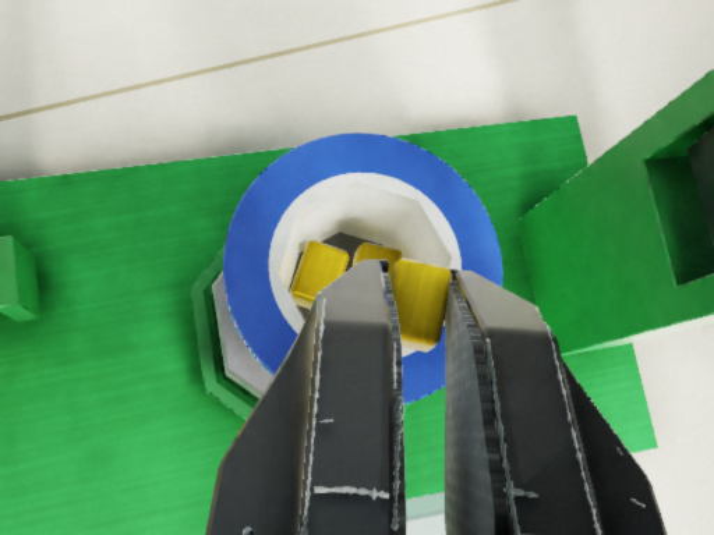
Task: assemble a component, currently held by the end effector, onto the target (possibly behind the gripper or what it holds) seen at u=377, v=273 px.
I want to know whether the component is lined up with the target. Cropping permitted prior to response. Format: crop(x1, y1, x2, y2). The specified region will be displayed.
crop(260, 180, 540, 460)
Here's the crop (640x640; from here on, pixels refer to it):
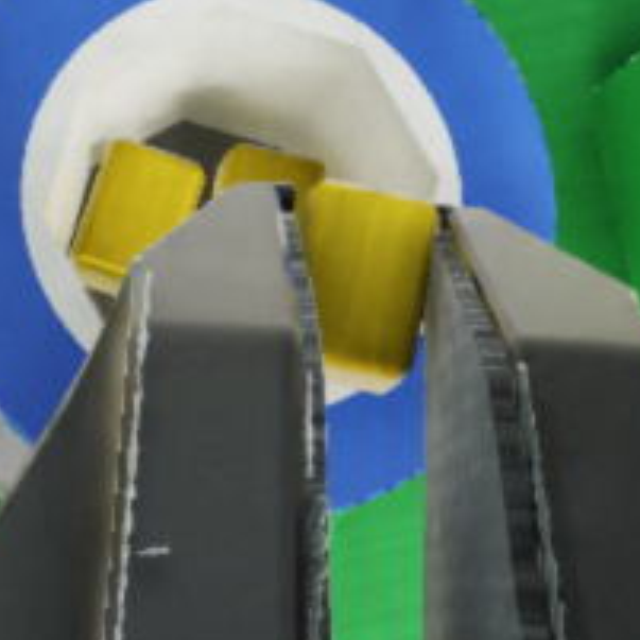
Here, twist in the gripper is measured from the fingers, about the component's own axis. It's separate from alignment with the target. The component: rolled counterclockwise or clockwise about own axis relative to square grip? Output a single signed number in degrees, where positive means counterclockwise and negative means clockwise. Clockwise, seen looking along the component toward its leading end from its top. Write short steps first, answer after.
Across its leading end, its midline runs from (286, 286) to (412, 313)
Square in the fingers, that would run from (285, 296) to (413, 303)
So it's rolled about 9° clockwise
So: -9
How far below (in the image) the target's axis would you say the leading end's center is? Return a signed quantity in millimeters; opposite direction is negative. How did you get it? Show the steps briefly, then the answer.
Leading end at (349, 300), target at (270, 214)
Gap along the axis ≈ 26.3 mm
Pushed straight on, it lands at (273, 354)
Its miss has a component of 140.3 px down in the image
Scale that way ≈ 12.84 px/mm
Offset = 140.3 / 12.84 = 10.9 mm
So: 10.9
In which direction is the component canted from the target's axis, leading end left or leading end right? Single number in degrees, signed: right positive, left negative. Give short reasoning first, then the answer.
Leading end at (349, 300)
10 mm back along its center line: (365, 268)
If it were straight, that would be at (388, 272)
The difference has a component of 22.8 px left
At about 17.19 px/mm, that's 22.8 / 17.19 = 1.3 mm
Its top leans asin(1.3 / 10) = 7° that way, so its leading end points right
So: 7
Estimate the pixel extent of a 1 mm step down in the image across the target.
12.6
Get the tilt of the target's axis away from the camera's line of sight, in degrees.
16°
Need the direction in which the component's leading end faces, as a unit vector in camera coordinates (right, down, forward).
[-0.02, 0.23, 0.97]
